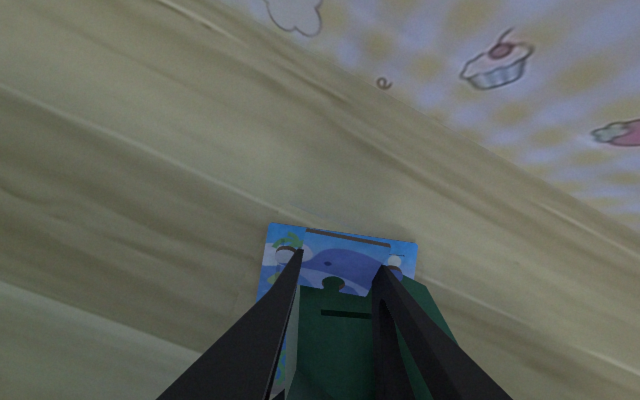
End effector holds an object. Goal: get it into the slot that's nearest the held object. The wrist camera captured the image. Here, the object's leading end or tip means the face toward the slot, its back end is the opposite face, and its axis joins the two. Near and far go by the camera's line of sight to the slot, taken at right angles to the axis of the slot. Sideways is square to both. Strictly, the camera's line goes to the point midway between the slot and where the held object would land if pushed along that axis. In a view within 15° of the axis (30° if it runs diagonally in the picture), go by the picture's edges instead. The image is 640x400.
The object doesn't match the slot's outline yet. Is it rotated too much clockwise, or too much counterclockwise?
It's rotated too much clockwise.

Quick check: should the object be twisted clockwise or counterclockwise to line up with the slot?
counterclockwise

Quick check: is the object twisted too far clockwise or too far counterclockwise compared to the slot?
clockwise

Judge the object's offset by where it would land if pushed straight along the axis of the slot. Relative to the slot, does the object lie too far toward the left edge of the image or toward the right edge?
It lies too far toward the left edge.

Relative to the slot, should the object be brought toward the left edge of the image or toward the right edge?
It should be brought toward the right edge.

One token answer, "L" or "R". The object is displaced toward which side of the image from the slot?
L

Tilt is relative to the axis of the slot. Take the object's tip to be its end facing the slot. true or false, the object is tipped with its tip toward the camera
false

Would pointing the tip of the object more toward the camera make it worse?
No
